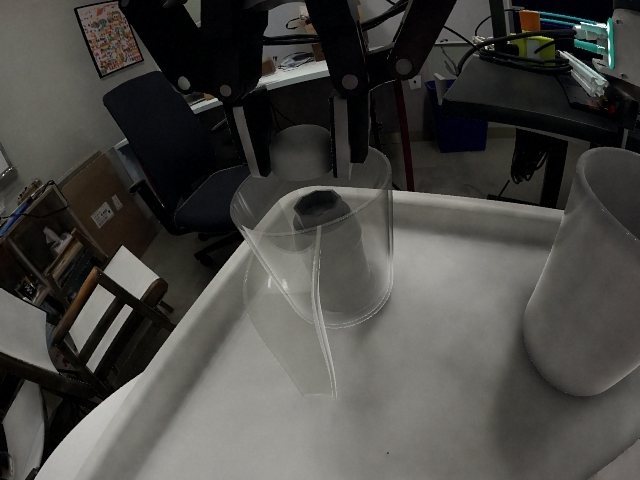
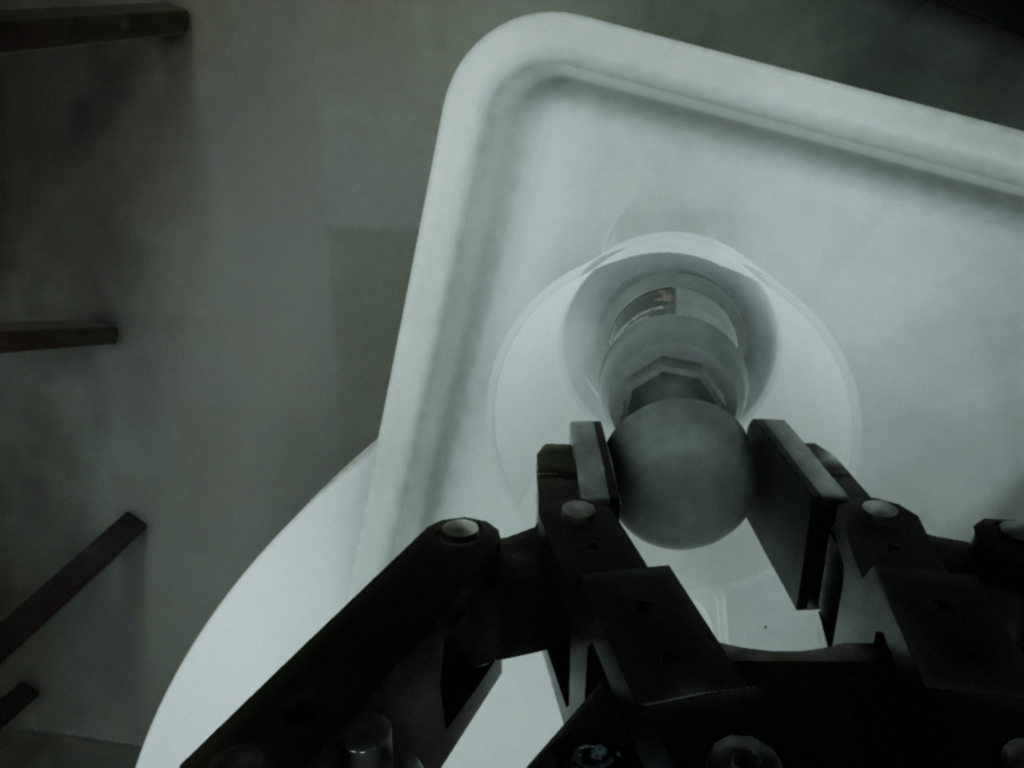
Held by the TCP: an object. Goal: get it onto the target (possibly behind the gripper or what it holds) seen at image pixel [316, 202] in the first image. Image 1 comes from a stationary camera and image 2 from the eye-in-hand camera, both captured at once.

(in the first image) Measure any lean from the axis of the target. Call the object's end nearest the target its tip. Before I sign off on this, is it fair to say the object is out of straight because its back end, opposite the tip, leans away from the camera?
No
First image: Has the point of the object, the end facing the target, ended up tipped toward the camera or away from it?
Away from it
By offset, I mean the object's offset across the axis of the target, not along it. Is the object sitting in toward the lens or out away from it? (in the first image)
in
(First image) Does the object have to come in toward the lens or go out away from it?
out
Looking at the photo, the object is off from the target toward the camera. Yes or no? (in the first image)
Yes
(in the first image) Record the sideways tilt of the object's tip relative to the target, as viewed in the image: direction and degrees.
Left, 7°
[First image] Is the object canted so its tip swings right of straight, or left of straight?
Left
